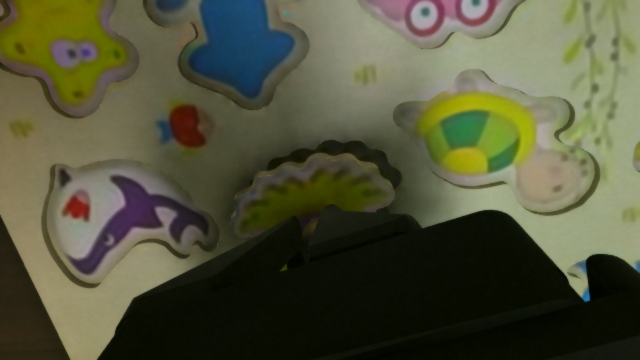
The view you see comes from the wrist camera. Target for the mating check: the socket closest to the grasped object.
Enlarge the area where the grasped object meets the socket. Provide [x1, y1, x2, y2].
[170, 90, 440, 360]
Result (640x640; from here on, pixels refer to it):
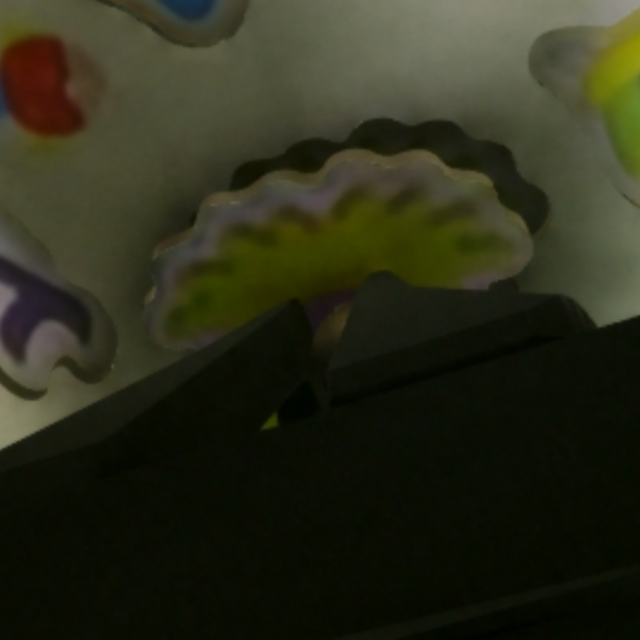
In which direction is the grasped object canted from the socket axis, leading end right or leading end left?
Left
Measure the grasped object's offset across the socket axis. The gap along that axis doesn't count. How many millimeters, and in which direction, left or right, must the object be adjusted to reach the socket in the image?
4 mm, right
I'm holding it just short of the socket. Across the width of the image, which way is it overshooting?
To the left.
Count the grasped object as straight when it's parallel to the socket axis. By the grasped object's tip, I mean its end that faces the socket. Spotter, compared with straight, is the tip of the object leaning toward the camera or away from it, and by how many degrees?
Toward the camera, 10.3°
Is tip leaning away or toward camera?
toward
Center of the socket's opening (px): (369, 285)
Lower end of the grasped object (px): (344, 308)
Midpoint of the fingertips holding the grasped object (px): (349, 324)
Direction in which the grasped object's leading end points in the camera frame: [-0.06, -0.50, 0.86]
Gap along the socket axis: 7 mm
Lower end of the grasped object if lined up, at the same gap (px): (370, 303)
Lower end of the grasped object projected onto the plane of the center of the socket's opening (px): (344, 289)
